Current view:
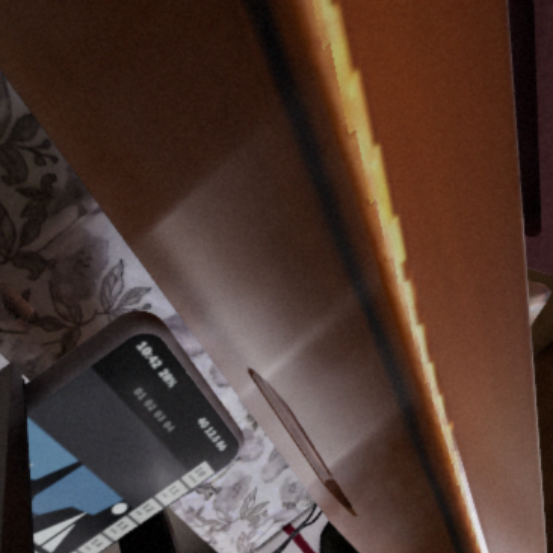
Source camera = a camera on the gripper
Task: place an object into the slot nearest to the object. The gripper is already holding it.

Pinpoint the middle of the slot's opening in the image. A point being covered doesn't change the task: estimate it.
(516, 132)
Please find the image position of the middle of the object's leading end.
(206, 380)
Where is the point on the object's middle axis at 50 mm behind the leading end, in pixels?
(89, 463)
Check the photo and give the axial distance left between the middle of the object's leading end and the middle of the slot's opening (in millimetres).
118.4 mm
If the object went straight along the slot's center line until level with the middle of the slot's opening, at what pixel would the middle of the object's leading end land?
(476, 157)
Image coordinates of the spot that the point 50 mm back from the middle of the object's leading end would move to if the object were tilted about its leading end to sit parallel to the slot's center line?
(93, 473)
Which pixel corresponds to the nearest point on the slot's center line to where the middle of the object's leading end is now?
(213, 383)
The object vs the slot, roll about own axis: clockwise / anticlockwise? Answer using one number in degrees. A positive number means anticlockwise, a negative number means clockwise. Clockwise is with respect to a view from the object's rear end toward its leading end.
1
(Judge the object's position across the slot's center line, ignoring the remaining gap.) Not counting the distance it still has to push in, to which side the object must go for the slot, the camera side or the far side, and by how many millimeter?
To the camera side, 18.2 mm.
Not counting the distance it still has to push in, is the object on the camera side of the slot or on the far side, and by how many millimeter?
On the far side, 18.2 mm.
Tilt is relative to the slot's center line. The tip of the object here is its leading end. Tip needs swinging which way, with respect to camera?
Away from the camera.
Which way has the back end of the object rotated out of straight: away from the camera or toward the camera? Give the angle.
Away from the camera, 4°
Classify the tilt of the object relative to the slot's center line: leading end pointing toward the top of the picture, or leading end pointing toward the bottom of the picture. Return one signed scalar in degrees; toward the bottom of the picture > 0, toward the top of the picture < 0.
4
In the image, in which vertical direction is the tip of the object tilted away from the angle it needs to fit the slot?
Down
